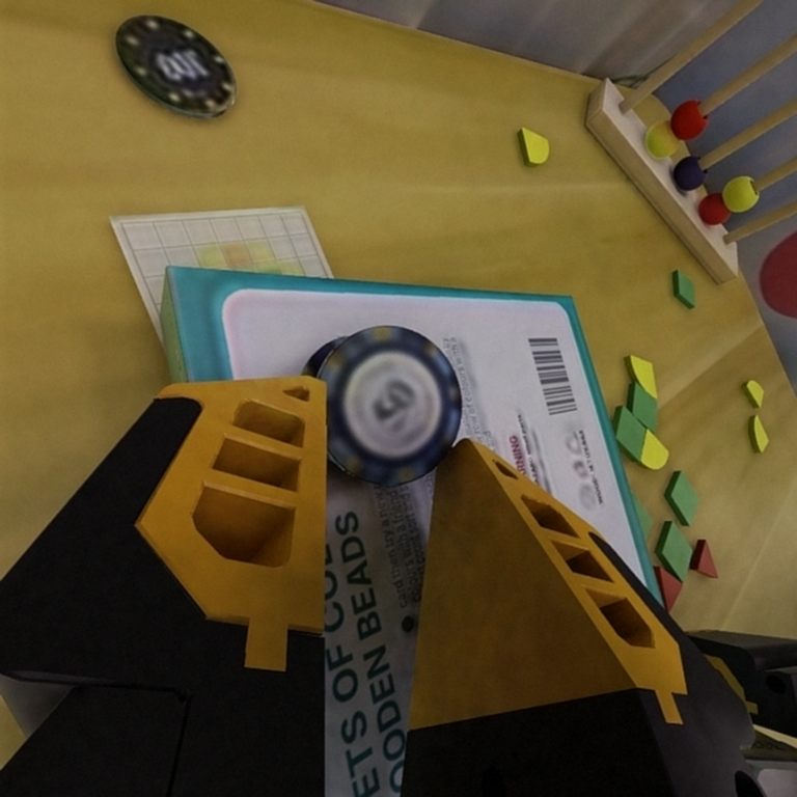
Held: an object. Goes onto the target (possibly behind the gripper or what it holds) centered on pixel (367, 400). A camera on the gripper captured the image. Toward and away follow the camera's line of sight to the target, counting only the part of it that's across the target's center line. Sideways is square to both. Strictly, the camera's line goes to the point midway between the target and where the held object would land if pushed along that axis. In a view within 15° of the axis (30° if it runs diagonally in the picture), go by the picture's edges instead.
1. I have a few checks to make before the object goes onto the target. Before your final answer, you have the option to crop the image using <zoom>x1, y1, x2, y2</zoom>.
<zoom>140, 260, 480, 600</zoom>
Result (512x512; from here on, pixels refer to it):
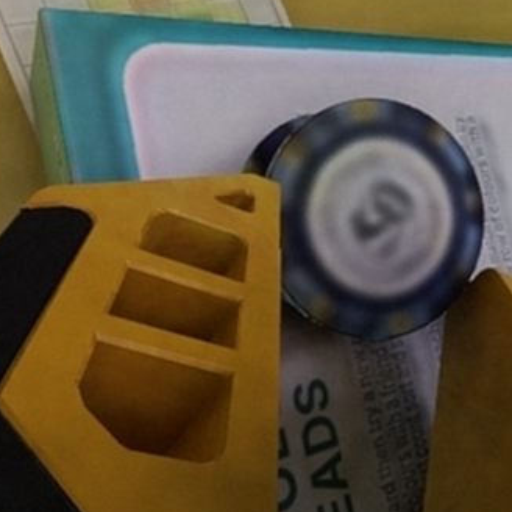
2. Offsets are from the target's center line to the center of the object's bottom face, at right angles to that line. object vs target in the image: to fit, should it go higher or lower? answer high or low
high
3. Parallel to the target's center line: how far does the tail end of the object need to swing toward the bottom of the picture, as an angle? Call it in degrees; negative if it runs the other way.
-6
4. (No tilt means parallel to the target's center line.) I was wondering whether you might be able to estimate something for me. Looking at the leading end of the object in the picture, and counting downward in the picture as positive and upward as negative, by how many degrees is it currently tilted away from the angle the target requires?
-6°
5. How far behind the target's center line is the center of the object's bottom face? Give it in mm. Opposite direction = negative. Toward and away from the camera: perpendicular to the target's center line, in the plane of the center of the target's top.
-3.4
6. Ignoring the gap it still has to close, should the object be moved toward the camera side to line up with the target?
No
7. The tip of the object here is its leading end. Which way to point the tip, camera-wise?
Toward the camera.
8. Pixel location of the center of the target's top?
(341, 211)
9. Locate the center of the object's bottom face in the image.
(375, 218)
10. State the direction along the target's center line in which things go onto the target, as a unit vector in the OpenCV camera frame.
[-0.52, 0.23, 0.82]
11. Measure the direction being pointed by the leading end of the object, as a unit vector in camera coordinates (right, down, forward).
[-0.39, 0.05, 0.92]
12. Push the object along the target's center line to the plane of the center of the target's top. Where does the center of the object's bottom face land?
(336, 235)
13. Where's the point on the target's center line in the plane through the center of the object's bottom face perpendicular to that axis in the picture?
(380, 191)
